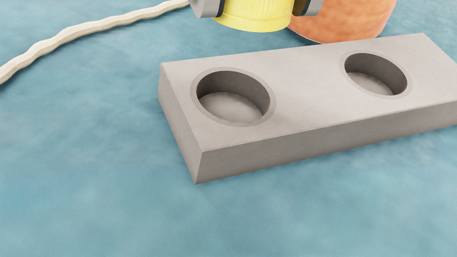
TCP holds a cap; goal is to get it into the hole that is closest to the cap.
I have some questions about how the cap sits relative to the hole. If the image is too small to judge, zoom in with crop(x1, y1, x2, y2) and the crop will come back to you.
crop(130, 0, 340, 210)
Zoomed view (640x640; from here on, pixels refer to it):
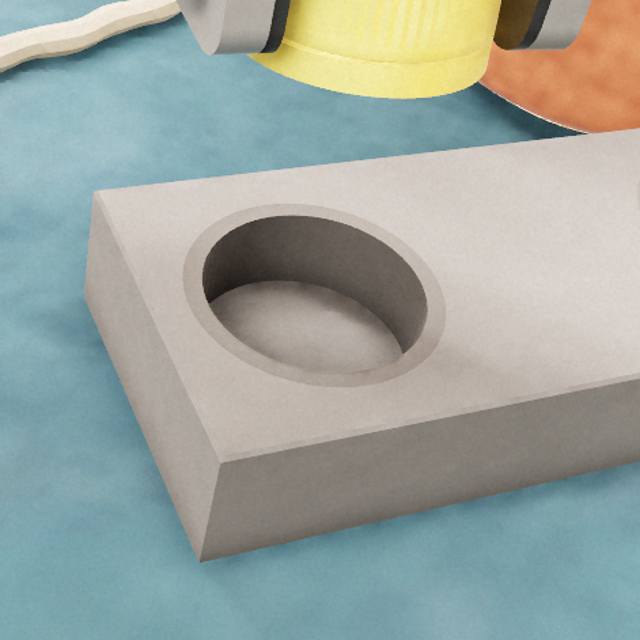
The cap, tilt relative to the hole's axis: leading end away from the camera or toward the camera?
toward
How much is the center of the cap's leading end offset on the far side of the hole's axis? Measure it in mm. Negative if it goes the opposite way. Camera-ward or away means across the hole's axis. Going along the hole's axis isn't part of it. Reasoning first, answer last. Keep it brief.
Leading end at [358, 40], hole at [316, 289]
Gap along the axis ≈ 37.8 mm
Pushed straight in, it lands at [297, 289]
Its miss has a component of 4.2 px toward the camera
Scale that way ≈ 5.03 px/mm
Offset = 4.2 / 5.03 = 0.8 mm
=> -0.8
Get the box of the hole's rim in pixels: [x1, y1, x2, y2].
[202, 215, 427, 372]
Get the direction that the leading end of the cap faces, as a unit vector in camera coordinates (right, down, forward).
[-0.14, 0.80, 0.59]
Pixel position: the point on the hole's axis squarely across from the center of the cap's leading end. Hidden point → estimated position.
[379, 42]
